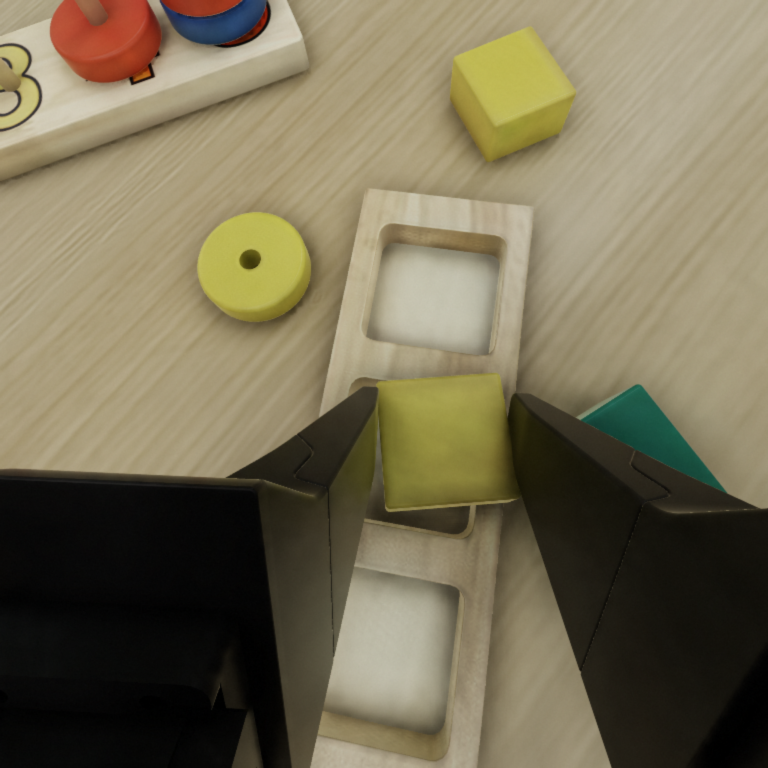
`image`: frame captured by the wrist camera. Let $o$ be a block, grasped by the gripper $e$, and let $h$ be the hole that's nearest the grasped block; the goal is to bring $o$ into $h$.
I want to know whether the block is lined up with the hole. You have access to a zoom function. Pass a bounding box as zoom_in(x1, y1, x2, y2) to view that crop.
zoom_in(260, 240, 660, 640)
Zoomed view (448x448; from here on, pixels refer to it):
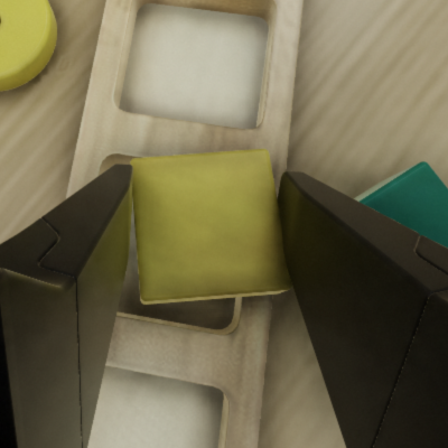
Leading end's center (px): (202, 230)
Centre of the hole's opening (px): (166, 239)
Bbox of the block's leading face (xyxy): [130, 162, 280, 305]
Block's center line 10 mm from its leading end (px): (207, 220)
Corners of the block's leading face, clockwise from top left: (130, 172), (258, 162), (280, 294), (140, 305)
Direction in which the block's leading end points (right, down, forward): [0.00, 0.34, 0.94]
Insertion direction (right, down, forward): [0.06, 0.24, 0.97]
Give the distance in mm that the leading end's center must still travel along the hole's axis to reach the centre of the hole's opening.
Hard to tell from nearly end-on: roughly 0 to 9 mm. A look from the side would settle it.
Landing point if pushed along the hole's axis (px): (201, 232)
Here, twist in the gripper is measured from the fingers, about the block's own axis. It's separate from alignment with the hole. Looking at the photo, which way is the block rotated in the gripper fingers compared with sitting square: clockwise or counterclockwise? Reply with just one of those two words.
counterclockwise
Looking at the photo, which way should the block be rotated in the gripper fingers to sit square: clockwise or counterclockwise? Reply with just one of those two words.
clockwise
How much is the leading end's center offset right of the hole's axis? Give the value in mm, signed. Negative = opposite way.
8
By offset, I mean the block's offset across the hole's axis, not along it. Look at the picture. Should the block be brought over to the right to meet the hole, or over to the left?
left
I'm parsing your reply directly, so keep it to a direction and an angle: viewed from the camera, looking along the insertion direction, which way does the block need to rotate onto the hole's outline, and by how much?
clockwise 14.5°
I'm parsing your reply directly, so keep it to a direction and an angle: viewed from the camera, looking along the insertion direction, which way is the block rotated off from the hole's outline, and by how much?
counterclockwise 14.5°
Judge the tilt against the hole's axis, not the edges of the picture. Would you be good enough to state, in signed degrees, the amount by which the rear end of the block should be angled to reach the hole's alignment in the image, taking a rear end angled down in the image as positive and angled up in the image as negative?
+6.2°
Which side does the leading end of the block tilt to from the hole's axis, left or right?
Left
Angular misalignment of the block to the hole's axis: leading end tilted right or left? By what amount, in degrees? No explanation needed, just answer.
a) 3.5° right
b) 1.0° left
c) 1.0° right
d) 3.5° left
d
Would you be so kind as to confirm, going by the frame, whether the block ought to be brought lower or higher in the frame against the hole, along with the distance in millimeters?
Lower, 2 mm
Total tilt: 7.2°
